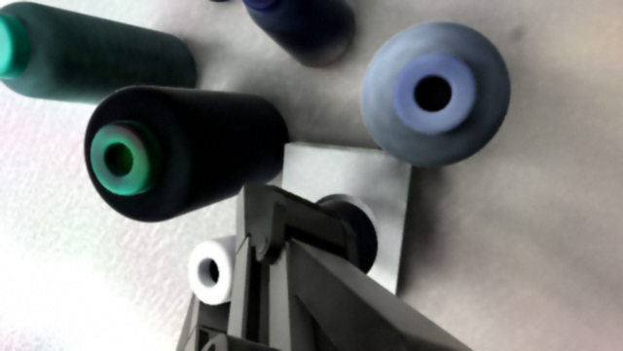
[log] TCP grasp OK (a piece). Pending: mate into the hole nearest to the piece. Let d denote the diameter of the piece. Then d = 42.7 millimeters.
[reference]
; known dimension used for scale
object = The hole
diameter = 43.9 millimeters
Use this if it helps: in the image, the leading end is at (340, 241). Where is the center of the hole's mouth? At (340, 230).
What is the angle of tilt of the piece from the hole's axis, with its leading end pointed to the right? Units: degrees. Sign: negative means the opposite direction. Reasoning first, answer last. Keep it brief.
Leading end at (340, 241)
50 mm back along its center line: (284, 254)
If it were straight, that would be at (314, 282)
The difference has a component of 32.4 px to the left
At about 2.42 px/mm, that's 32.4 / 2.42 = 13.4 mm
Its rear end leans asin(13.4 / 50) = 16° that way, so its leading end points to the right
So: 16
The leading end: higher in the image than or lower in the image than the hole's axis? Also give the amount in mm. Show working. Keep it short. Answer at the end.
Leading end at (340, 241), hole at (340, 230)
Gap along the axis ≈ 24.2 mm
Pushed straight in, it lands at (348, 228)
Its miss has a component of 3.1 px toward the top of the picture
Scale that way ≈ 1.65 px/mm
Offset = 3.1 / 1.65 = 1.9 mm
So: Higher, 1.9 mm
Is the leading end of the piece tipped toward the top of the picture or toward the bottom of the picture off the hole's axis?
Down
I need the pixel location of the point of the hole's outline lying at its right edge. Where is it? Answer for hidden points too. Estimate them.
(378, 233)
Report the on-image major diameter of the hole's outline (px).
76 px
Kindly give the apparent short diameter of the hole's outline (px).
70 px
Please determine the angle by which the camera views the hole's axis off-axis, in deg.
21°
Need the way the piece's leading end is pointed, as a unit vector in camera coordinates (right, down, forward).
[0.52, 0.05, 0.86]
